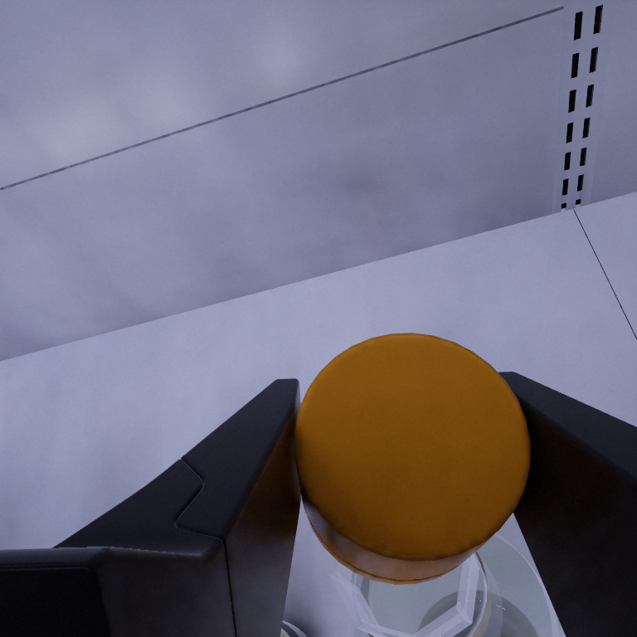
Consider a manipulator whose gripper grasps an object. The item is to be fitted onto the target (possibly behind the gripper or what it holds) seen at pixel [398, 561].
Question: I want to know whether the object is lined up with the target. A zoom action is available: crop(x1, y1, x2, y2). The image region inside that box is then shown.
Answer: crop(220, 267, 590, 637)
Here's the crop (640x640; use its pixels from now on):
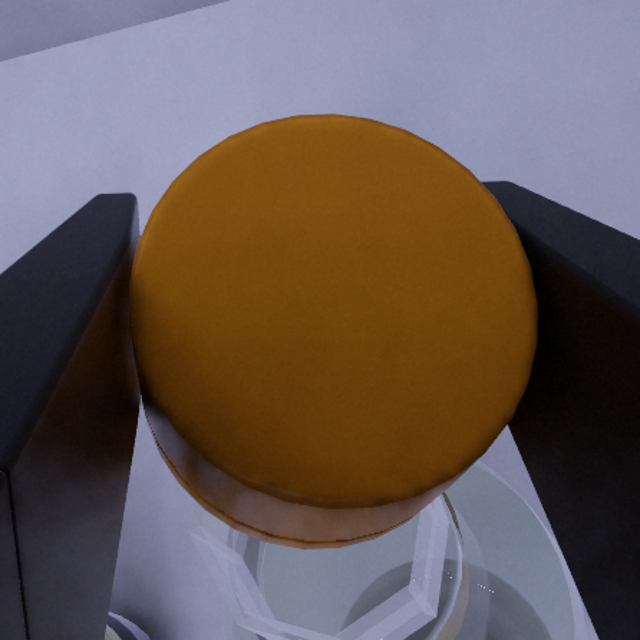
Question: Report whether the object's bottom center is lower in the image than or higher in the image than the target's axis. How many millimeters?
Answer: Higher, 9.6 mm
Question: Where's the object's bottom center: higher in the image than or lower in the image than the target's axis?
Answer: Higher
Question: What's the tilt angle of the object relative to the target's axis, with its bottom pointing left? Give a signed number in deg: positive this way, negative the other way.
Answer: +14
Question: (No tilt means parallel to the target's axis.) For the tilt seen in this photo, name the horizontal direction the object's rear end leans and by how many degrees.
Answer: Right, 14°
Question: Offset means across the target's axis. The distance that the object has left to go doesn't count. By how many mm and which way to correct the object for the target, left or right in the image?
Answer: 3.7 mm left
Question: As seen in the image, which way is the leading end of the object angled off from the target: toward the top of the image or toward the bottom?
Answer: top
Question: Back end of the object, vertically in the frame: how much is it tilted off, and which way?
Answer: 4°, down
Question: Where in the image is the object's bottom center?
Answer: (306, 370)
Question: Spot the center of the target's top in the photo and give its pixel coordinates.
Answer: (309, 509)
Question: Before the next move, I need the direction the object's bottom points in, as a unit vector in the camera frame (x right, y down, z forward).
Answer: [0.03, 0.48, 0.88]
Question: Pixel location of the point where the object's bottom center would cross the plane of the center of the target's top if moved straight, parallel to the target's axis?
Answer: (334, 420)
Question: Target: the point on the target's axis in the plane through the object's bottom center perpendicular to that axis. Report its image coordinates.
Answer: (276, 470)
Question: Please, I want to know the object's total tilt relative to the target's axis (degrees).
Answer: 15 degrees
